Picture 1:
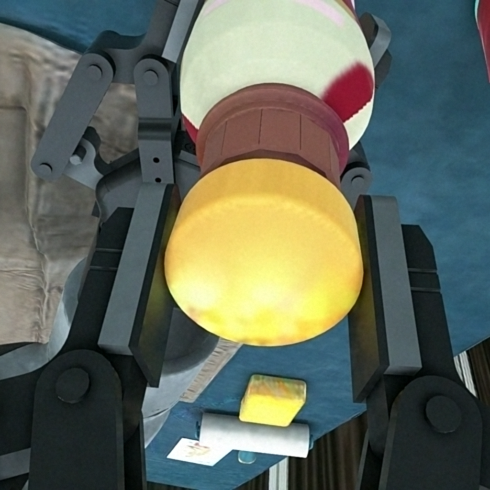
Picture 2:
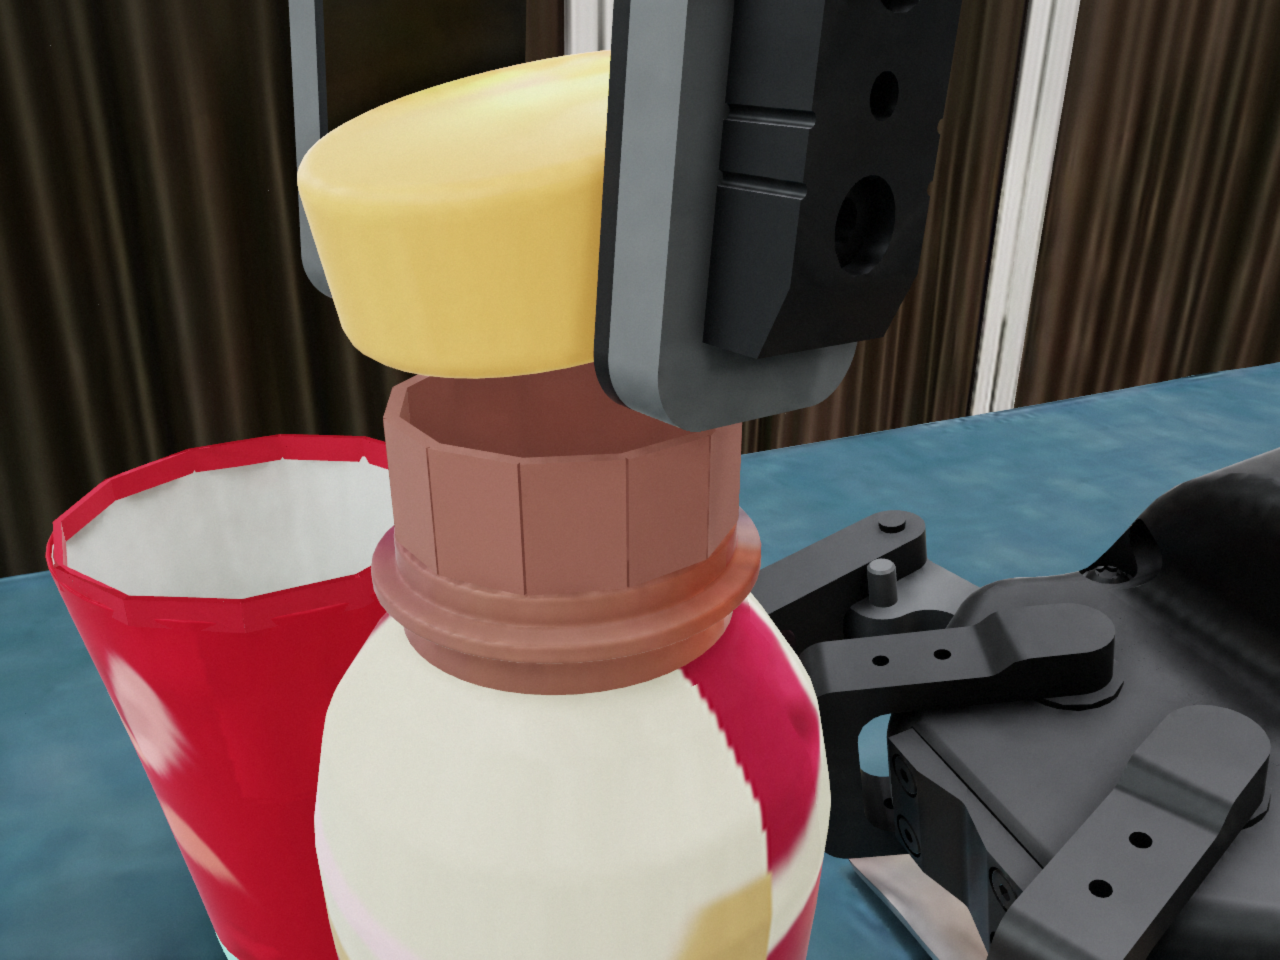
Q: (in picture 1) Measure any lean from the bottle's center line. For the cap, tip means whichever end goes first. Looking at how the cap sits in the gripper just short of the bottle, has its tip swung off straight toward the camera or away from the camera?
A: Its tip has swung 13° away from the camera.
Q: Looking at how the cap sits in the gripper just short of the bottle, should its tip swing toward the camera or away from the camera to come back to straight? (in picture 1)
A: Its tip should swing 13° toward the camera.
